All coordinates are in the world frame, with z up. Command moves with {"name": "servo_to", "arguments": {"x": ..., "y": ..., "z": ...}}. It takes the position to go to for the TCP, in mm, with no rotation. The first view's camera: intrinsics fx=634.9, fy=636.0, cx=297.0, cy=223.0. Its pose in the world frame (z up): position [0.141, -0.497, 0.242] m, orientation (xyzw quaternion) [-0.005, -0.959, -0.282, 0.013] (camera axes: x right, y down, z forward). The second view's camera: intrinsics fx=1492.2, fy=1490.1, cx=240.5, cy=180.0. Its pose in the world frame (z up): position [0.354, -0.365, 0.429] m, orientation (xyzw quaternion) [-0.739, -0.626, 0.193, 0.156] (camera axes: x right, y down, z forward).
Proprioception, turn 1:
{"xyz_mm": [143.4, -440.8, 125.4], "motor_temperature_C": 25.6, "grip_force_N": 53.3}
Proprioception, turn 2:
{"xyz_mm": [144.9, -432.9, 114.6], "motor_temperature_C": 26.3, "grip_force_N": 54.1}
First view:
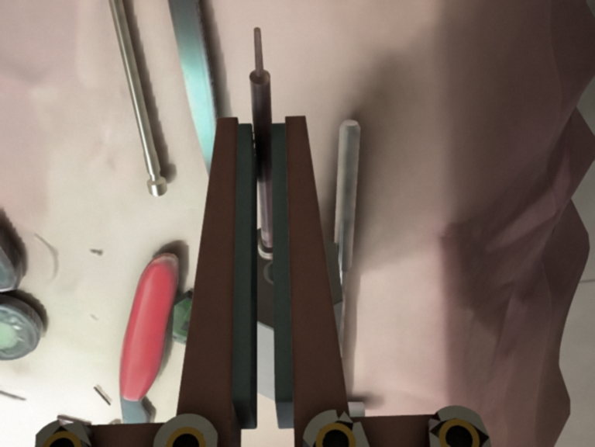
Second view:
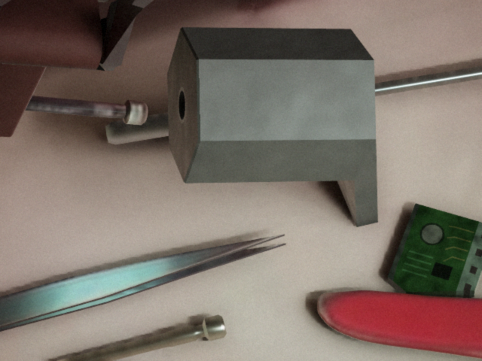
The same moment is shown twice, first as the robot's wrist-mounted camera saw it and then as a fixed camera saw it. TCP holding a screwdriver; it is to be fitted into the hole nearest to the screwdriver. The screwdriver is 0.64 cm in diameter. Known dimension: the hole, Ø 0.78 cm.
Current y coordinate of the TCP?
-432.9 mm
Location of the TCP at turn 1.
[143.4, -440.8, 125.4]
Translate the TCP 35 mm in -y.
{"name": "servo_to", "arguments": {"x": 144.9, "y": -467.9, "z": 114.6}}
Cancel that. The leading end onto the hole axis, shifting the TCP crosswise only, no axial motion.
{"name": "servo_to", "arguments": {"x": 142.3, "y": -432.9, "z": 114.5}}
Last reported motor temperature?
26.3 C
